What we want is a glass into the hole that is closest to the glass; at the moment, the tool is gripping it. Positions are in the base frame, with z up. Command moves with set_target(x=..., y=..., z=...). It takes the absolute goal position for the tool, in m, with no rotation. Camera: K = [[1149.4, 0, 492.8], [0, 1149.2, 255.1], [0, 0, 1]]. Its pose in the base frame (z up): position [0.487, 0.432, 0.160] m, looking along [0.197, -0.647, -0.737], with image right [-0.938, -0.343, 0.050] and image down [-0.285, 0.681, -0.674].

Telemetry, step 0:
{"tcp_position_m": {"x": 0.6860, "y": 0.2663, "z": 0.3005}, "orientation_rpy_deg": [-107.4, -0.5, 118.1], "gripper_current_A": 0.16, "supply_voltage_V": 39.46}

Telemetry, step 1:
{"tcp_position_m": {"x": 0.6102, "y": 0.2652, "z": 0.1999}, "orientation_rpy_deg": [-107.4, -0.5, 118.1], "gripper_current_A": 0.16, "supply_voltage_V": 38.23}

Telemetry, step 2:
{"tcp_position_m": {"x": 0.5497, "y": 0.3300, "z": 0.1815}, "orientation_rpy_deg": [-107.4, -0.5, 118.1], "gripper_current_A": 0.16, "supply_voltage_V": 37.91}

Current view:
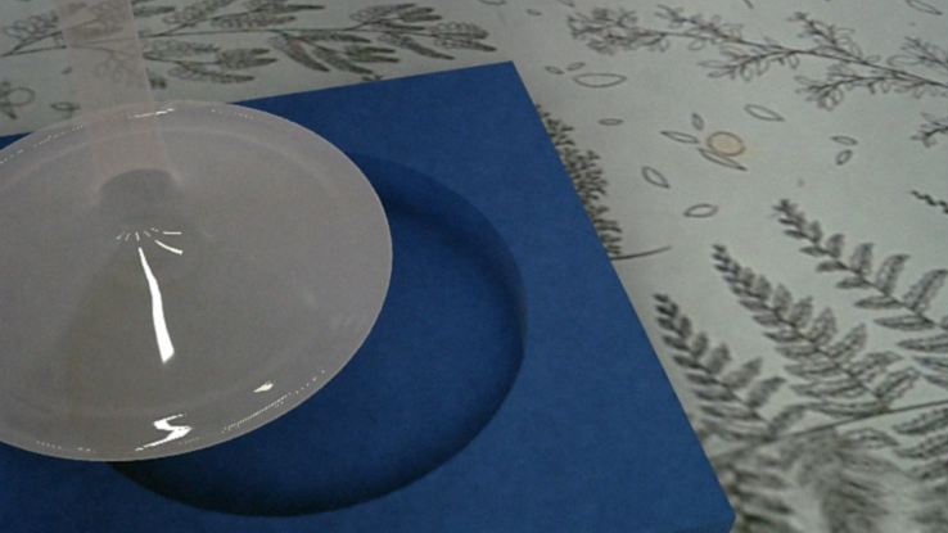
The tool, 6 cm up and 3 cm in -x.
set_target(x=0.5197, y=0.3300, z=0.2415)
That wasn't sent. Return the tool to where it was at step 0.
set_target(x=0.6860, y=0.2663, z=0.3005)
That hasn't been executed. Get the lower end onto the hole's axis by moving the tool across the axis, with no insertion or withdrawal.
set_target(x=0.5298, y=0.3255, z=0.1815)
